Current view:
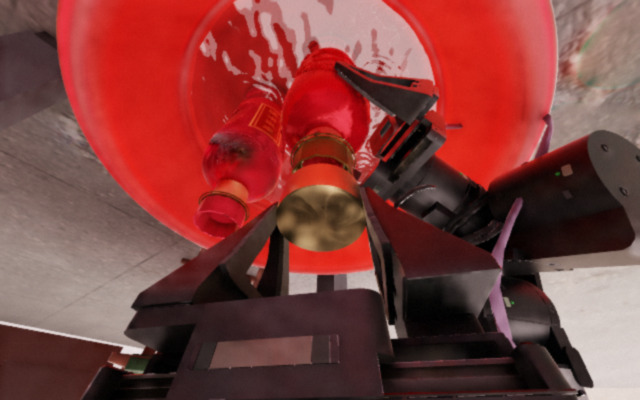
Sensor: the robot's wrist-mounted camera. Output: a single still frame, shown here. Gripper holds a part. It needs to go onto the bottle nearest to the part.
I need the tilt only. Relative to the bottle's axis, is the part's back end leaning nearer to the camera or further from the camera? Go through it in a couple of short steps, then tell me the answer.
If it were straight, the part would be seen about 46° from end-on
It's seen about 37° from end-on
Its back end leans 46 - 37 = 9° nearer to the camera, so its leading end points further from the camera
Answer: Nearer
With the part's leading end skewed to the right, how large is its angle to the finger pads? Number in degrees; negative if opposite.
0
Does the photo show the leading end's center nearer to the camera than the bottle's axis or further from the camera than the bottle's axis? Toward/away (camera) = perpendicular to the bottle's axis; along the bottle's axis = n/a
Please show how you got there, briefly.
Leading end at (322, 197), bottle at (321, 180)
Gap along the axis ≈ 18.4 mm
Pushed straight on, it lands at (322, 178)
Its miss has a component of 2.3 px nearer to the camera
Scale that way ≈ 1.13 px/mm
Offset = 2.3 / 1.13 = 2.0 mm
Answer: Nearer
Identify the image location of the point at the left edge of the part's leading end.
(283, 195)
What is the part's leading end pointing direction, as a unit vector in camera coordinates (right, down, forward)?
[0.03, -0.61, 0.79]
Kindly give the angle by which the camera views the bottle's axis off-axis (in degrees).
41
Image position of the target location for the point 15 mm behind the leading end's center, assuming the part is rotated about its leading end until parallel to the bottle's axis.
(321, 216)
